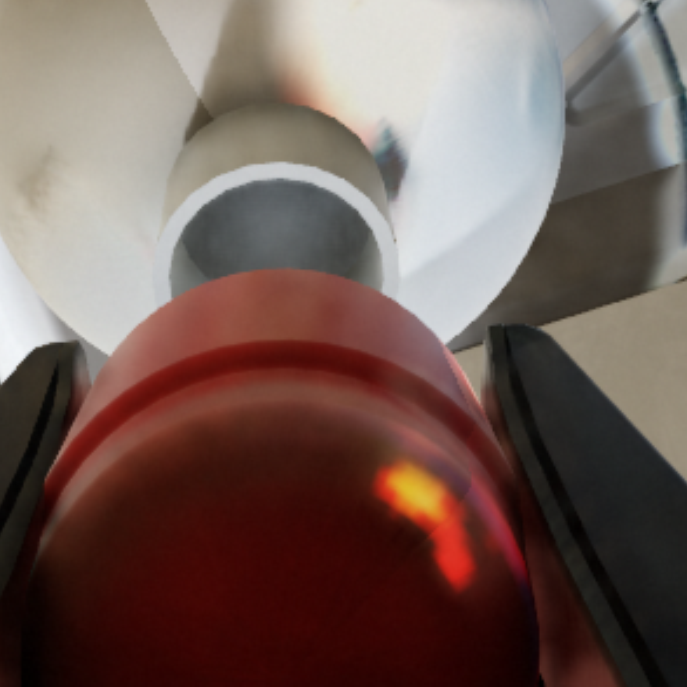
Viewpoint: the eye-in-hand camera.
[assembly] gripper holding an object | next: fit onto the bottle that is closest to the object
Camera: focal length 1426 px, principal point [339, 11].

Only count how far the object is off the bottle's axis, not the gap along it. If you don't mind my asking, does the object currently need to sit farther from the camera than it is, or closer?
farther
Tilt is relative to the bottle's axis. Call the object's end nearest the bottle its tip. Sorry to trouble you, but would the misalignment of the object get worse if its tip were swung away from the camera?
Yes
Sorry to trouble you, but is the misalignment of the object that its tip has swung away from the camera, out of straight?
Yes
